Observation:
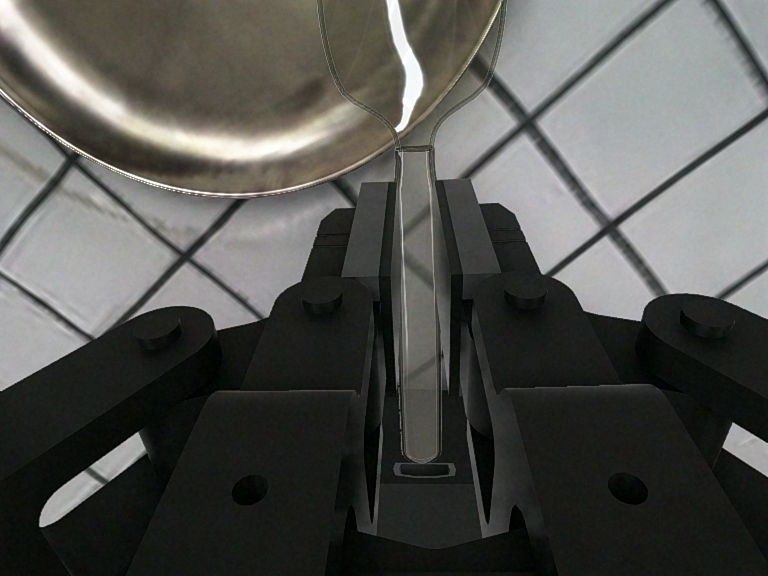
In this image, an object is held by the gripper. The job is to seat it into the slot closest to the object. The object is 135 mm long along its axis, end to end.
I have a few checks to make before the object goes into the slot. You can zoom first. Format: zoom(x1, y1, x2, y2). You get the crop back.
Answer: zoom(350, 350, 510, 510)
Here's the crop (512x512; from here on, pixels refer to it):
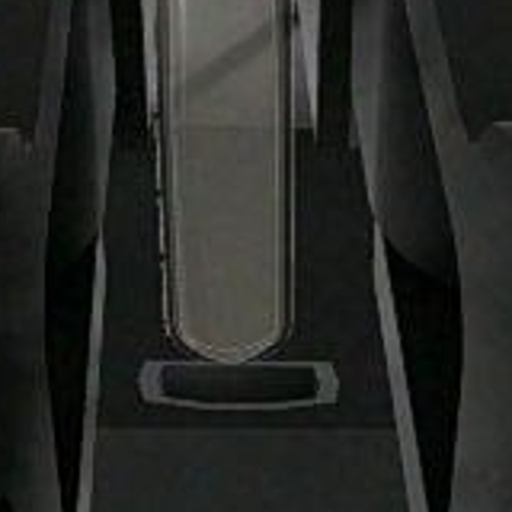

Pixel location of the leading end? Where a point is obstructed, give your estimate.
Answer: (230, 363)

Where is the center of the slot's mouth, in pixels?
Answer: (238, 384)

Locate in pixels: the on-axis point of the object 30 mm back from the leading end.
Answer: (222, 84)

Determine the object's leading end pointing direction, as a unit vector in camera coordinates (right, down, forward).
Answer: [0.06, 0.86, 0.50]

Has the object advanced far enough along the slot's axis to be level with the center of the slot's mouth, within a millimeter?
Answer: Yes

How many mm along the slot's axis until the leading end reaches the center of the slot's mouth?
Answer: 0.5 mm

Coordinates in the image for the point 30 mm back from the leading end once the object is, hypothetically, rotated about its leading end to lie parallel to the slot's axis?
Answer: (230, 64)

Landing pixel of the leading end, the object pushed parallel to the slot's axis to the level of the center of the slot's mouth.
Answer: (230, 368)

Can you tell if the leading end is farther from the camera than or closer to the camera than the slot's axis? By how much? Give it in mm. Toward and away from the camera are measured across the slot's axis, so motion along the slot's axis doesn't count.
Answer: Farther, 1.8 mm

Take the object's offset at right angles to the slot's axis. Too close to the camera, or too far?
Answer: Too far.

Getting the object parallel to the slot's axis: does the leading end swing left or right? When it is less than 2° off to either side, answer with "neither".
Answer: neither

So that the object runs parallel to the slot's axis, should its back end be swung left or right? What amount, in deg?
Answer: Right, 1.2°

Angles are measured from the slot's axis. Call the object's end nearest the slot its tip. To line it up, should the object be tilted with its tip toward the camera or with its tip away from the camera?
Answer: Tilt it 4.8° with its tip toward the camera.

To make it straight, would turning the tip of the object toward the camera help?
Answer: Yes

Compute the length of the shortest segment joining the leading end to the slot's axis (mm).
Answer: 1.9 mm
